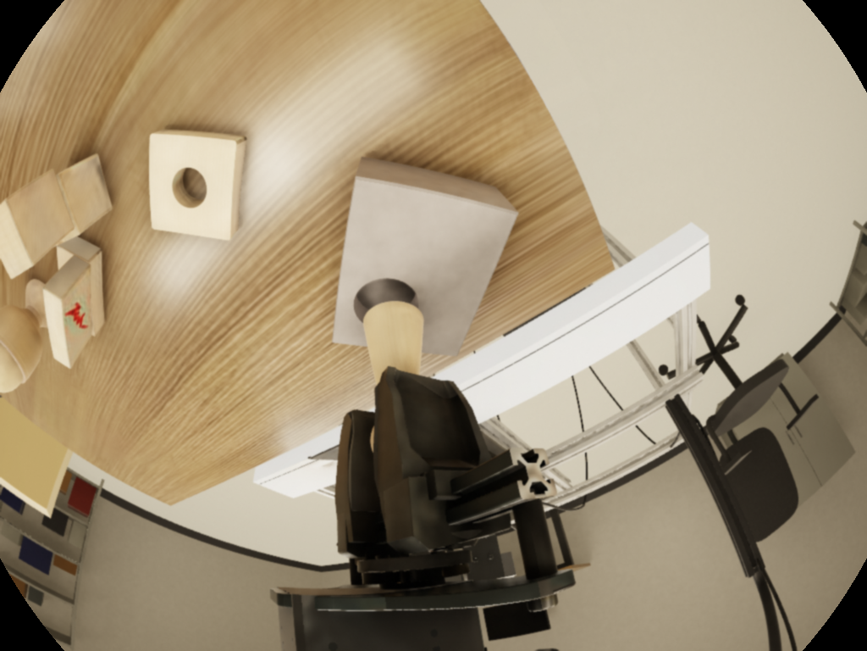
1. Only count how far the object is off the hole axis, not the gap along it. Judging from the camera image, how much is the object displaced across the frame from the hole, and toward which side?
2.7 mm toward the right
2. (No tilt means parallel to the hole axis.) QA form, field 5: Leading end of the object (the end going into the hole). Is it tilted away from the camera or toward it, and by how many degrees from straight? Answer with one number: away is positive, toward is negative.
-9°
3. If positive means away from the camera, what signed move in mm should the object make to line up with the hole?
-4.7 mm
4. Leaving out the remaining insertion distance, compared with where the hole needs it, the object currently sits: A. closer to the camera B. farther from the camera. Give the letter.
B
